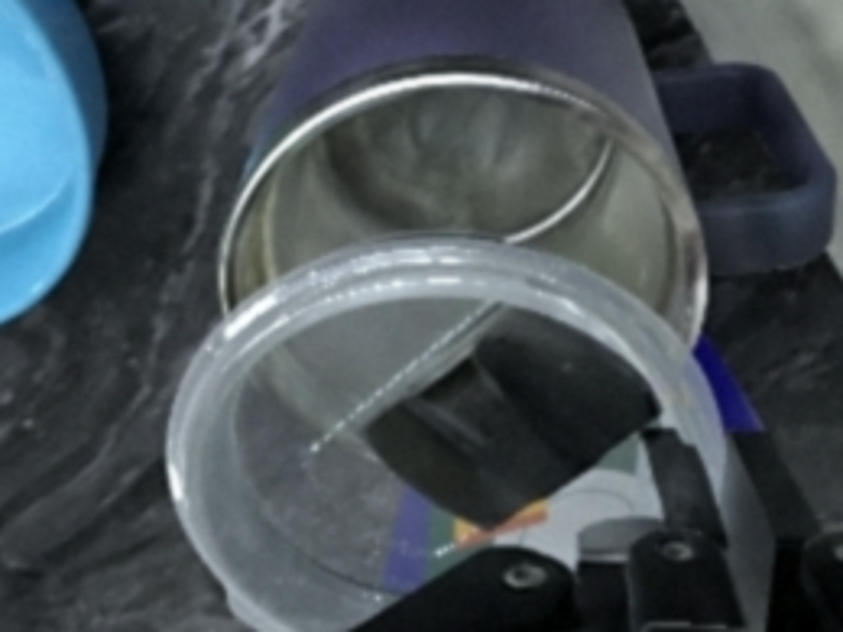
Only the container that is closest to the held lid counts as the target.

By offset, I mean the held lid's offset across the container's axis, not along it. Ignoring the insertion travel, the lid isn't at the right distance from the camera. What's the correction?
Bring it closer to the camera.

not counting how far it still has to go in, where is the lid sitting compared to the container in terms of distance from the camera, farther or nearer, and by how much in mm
farther, 8.8 mm

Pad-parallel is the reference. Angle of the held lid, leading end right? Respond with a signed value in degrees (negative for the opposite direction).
-2
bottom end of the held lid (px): (448, 432)
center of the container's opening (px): (462, 309)
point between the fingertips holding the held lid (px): (698, 488)
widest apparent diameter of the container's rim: 453 px
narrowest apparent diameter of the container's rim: 379 px
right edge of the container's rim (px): (688, 317)
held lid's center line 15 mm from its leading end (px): (446, 490)
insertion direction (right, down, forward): [0.01, -0.62, 0.78]
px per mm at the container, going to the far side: 4.5
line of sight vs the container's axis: 34°
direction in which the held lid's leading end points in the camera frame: [0.01, -0.60, 0.80]
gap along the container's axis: 25.0 mm
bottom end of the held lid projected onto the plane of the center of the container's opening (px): (452, 348)
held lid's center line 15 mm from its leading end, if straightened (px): (446, 493)
